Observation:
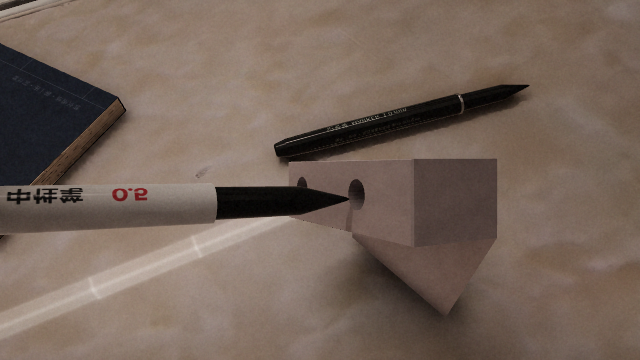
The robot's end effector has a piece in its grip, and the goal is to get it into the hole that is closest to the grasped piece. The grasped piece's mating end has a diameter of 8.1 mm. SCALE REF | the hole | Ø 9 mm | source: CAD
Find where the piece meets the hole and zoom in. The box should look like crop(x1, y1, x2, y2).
crop(270, 130, 400, 260)
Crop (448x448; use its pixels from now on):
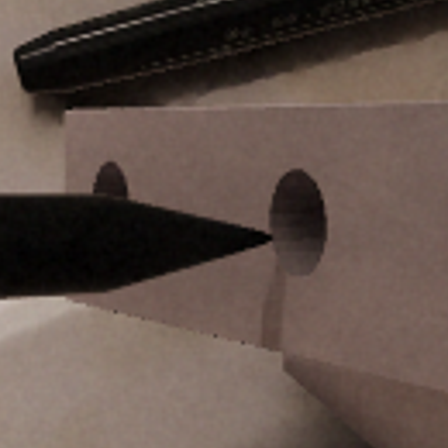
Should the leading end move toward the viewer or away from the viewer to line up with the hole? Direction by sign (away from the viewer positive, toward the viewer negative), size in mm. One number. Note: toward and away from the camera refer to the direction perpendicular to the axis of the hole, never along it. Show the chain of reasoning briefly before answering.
Leading end at (273, 237), hole at (297, 223)
Gap along the axis ≈ 0.7 mm
Pushed straight in, it lands at (280, 237)
Its miss has a component of 17.2 px away from the viewer
Scale that way ≈ 6.24 px/mm
Offset = 17.2 / 6.24 = 2.8 mm
Answer: -2.8
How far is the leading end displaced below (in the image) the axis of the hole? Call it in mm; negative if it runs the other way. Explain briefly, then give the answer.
Leading end at (273, 237), hole at (297, 223)
Gap along the axis ≈ 0.7 mm
Pushed straight in, it lands at (280, 237)
Its miss has a component of 13.2 px toward the bottom of the picture
Scale that way ≈ 11.96 px/mm
Offset = 13.2 / 11.96 = 1.1 mm
Answer: 1.1
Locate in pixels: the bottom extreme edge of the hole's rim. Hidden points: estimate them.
(300, 277)
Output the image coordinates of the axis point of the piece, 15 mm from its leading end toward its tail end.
(111, 243)
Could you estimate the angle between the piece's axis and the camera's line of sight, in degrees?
59°
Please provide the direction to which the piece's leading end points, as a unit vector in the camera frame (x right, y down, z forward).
[0.89, -0.01, 0.46]
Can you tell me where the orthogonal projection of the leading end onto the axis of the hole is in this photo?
(289, 223)
